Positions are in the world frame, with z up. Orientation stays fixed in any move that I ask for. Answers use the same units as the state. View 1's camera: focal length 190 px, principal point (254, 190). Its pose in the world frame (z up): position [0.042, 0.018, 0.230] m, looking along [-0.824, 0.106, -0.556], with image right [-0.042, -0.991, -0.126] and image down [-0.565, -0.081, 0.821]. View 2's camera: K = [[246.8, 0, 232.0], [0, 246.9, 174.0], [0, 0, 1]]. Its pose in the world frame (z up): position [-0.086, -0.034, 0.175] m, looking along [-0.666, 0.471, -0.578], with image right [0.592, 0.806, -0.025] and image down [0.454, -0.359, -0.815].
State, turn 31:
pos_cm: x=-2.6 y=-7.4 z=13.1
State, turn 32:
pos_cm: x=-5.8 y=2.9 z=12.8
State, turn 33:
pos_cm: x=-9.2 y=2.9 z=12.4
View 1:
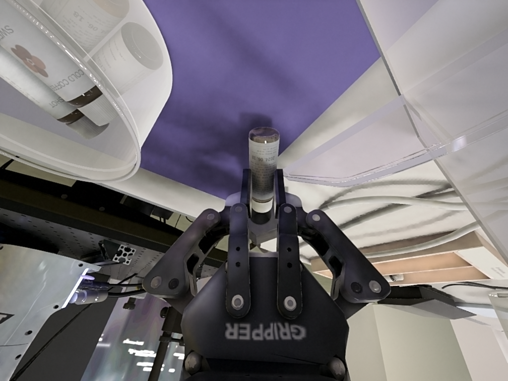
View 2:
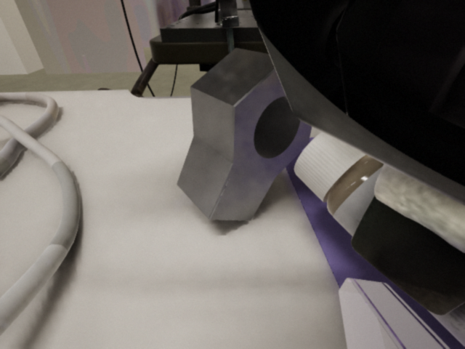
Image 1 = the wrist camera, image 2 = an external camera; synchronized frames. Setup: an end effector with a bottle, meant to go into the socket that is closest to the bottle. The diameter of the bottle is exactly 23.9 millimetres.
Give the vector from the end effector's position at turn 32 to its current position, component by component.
x=-3.4 y=0.0 z=-0.4

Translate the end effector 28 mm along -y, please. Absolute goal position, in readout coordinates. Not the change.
x=-9.2 y=0.1 z=12.4
